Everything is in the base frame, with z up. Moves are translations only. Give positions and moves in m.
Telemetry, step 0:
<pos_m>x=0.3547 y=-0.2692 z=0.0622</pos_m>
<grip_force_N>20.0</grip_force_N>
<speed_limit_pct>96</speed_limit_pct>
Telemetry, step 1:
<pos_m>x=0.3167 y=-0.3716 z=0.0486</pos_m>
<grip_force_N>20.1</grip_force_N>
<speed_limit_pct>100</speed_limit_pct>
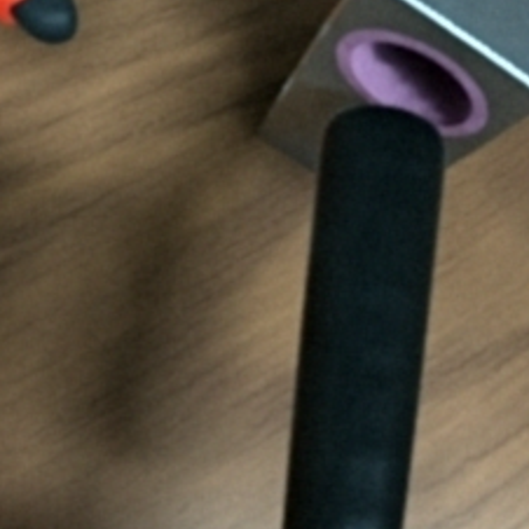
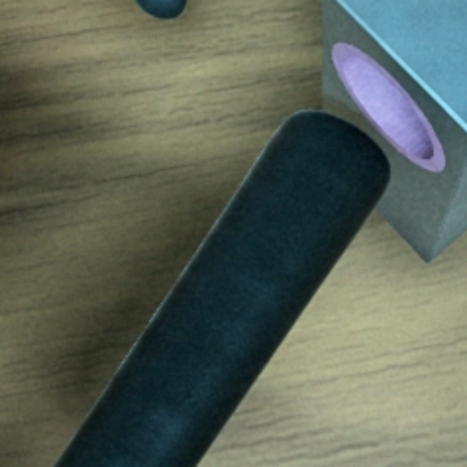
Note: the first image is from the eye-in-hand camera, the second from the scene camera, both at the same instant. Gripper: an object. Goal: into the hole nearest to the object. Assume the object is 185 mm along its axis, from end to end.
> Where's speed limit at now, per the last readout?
100%
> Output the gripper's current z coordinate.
0.0486
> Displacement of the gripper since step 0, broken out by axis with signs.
x=-0.0380 y=-0.1024 z=-0.0136
